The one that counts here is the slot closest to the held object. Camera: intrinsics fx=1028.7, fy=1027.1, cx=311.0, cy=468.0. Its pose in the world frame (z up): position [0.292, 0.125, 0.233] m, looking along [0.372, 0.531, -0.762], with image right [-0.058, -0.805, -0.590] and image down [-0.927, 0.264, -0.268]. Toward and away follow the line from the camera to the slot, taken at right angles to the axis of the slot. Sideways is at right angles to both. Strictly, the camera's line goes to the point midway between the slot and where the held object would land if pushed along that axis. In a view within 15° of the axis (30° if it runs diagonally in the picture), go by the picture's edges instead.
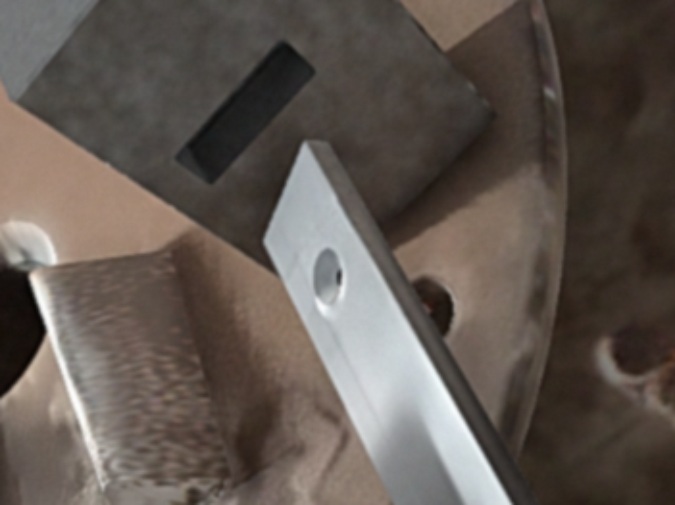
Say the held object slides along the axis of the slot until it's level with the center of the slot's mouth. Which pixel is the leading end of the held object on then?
(266, 152)

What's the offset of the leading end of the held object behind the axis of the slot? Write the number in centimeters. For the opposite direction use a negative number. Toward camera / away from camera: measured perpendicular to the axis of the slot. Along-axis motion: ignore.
0.91

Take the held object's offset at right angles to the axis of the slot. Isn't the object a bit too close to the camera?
No

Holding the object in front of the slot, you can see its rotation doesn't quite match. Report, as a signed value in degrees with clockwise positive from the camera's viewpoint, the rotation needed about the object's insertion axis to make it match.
+30 degrees

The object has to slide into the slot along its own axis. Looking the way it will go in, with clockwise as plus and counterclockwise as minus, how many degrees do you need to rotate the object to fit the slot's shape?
+30°

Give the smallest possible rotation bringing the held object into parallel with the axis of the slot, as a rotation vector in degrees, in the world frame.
[-1, 2, 5]

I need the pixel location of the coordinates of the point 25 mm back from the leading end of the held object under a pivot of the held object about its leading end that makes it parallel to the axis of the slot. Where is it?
(355, 284)

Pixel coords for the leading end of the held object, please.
(293, 192)

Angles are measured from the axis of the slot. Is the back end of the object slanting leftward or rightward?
It slants leftward.

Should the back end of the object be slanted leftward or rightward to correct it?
It should be slanted rightward.

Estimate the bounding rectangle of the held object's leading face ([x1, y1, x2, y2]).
[261, 137, 328, 241]

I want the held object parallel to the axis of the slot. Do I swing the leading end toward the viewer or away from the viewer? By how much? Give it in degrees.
3° away

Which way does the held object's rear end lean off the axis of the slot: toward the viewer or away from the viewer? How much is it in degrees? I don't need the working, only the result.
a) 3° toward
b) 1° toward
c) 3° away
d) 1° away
c

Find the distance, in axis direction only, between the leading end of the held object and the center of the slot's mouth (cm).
1.24

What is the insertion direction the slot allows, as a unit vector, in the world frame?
[0.90, 0.43, 0.00]

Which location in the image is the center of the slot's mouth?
(244, 115)
